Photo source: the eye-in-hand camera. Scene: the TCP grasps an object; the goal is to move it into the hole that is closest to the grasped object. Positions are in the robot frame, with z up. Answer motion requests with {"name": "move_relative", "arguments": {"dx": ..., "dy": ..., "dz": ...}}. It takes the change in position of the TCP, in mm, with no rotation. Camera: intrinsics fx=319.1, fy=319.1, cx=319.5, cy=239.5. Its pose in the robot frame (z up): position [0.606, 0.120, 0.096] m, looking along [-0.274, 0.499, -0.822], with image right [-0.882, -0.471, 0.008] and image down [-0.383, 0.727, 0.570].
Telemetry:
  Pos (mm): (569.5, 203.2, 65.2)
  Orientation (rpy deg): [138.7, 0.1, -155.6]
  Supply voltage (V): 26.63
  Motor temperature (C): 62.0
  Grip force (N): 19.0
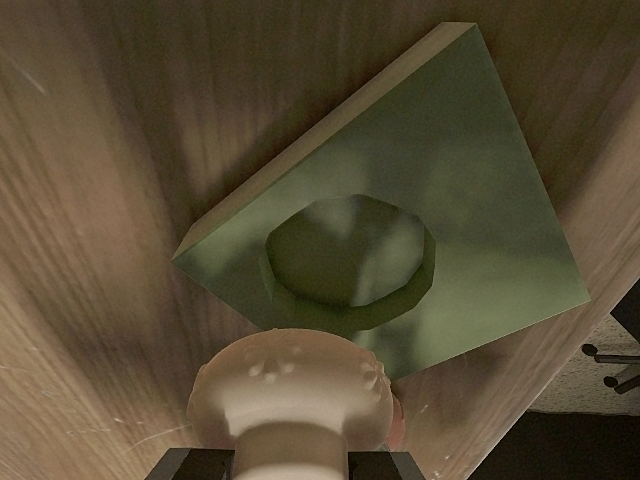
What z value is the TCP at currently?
65.2
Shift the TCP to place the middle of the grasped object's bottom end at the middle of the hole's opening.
{"name": "move_relative", "arguments": {"dx": -4.4, "dy": -25.3, "dz": -21.3}}
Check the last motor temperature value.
62.0 C
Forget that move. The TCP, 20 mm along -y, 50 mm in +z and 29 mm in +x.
{"name": "move_relative", "arguments": {"dx": 29.0, "dy": -20.0, "dz": 50.0}}
